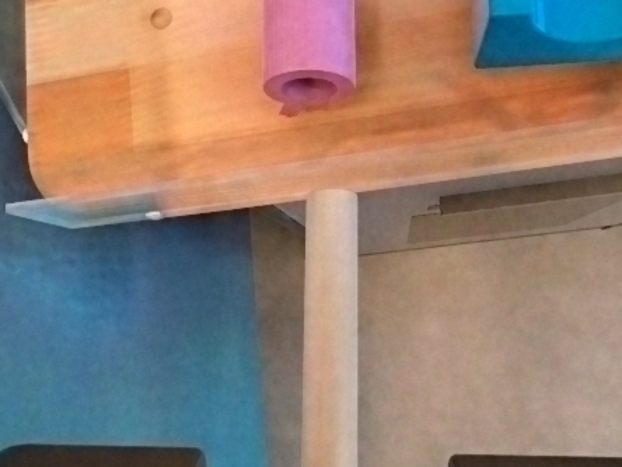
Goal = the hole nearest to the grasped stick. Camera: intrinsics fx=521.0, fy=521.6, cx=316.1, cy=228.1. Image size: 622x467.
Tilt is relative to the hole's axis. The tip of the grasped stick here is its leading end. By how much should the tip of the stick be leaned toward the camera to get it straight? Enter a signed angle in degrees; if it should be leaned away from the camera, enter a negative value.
3°
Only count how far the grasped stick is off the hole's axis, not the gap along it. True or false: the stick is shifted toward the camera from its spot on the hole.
False
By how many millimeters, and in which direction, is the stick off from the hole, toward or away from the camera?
10.2 mm away from the camera
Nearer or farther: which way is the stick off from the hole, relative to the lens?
Farther
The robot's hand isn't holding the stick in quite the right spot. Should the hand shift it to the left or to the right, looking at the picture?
It should shift it to the left.
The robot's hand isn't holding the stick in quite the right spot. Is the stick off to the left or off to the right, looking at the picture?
It's off to the right.
